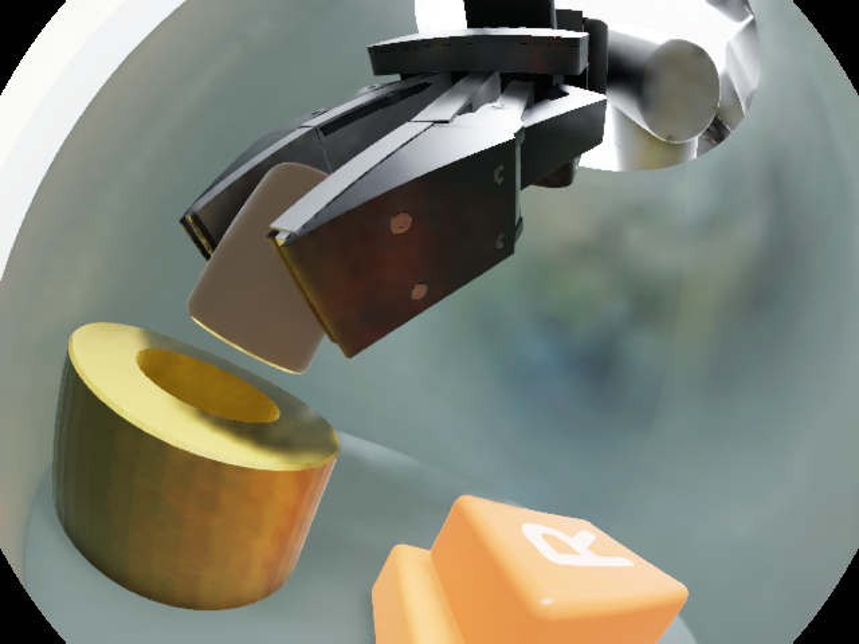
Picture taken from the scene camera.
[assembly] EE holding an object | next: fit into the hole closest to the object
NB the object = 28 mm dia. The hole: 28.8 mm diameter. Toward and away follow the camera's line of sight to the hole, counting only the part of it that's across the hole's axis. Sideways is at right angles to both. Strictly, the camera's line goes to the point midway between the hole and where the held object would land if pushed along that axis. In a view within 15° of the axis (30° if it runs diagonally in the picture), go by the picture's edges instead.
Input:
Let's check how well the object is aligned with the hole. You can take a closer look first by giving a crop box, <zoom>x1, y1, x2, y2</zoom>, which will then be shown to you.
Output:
<zoom>100, 200, 430, 530</zoom>
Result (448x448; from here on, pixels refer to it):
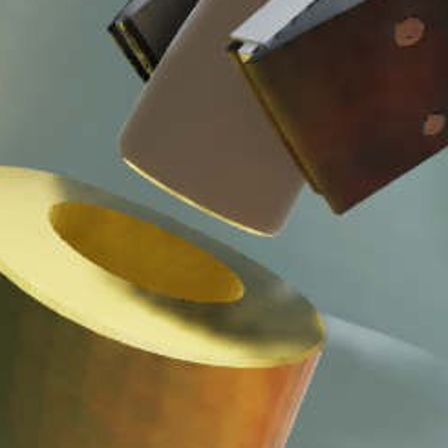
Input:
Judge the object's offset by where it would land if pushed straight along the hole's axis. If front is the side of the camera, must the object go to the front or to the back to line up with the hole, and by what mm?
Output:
To the front, 6.5 mm.
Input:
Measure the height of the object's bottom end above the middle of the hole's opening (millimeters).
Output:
8.2
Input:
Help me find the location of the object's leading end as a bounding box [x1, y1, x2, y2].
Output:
[112, 151, 276, 241]
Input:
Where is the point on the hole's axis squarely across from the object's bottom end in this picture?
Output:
(167, 191)
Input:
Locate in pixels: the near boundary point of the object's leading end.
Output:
(193, 207)
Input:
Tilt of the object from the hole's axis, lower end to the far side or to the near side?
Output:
near side
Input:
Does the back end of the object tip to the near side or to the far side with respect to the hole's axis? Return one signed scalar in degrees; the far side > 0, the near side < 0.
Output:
3
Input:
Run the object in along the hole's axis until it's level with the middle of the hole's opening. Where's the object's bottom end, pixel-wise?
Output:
(174, 247)
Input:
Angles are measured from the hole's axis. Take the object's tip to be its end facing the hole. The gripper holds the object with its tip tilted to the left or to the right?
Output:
The tip is tilted to the left.
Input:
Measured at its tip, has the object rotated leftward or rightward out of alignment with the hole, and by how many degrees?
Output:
Leftward, 4°
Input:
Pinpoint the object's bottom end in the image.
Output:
(194, 196)
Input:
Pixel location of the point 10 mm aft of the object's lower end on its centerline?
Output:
(225, 135)
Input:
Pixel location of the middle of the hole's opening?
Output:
(146, 248)
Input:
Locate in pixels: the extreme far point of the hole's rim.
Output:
(157, 226)
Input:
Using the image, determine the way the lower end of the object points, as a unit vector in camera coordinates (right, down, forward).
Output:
[-0.42, 0.88, -0.22]
